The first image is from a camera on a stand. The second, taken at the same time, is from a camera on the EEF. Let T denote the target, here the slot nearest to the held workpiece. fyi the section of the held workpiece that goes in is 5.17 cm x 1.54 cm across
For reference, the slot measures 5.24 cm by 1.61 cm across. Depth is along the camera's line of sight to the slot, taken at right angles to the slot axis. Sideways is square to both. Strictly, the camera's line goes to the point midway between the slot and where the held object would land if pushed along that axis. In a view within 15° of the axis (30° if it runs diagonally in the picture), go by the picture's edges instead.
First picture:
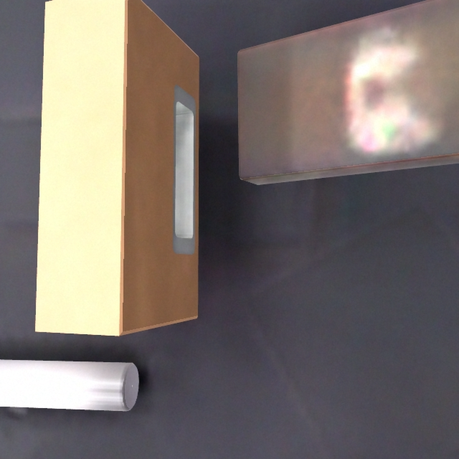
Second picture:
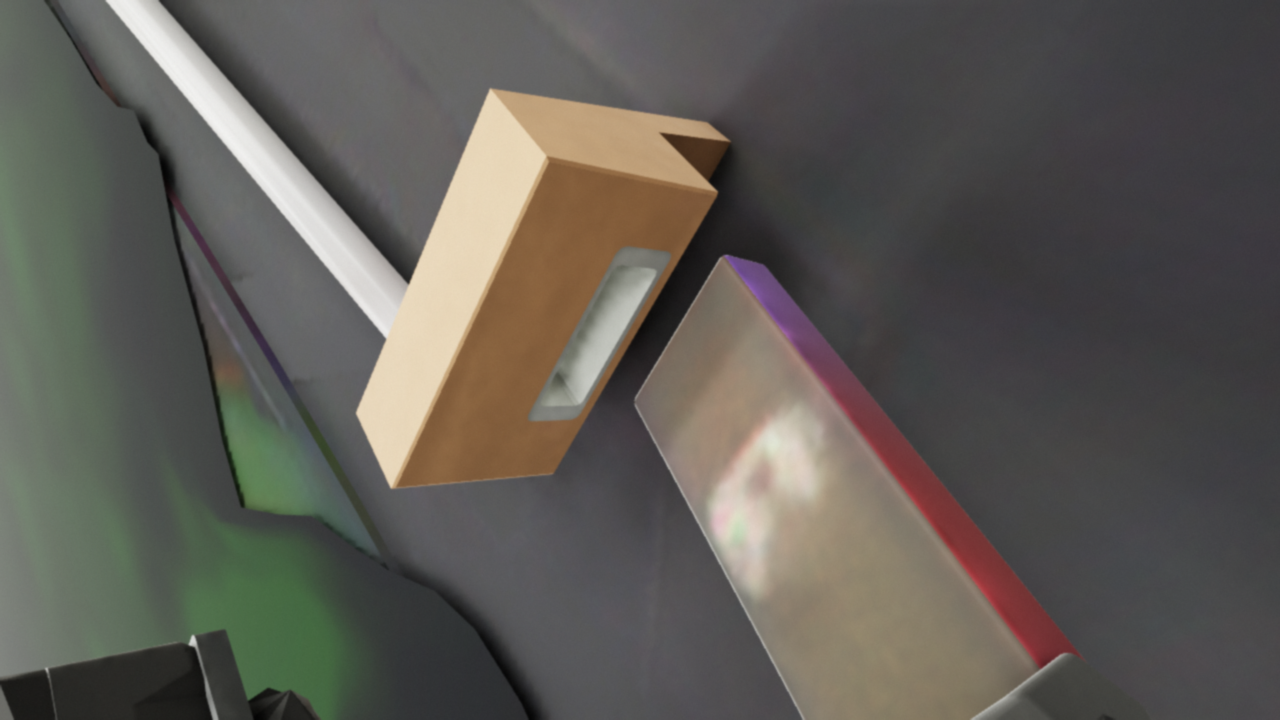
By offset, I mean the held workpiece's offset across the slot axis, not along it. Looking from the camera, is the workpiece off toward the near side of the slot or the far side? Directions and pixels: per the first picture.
Far side

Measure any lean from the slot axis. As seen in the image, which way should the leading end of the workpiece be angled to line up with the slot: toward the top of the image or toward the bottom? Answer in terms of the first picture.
top

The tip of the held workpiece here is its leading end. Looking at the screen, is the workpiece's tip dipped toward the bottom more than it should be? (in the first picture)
Yes

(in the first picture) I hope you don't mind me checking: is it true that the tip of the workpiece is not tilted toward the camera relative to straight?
Yes

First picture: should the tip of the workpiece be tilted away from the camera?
no

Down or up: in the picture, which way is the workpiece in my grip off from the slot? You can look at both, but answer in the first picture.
up

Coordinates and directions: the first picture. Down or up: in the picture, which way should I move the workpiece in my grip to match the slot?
down

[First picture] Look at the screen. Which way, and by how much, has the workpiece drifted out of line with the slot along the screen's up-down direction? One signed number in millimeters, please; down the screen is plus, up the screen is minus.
-18 mm
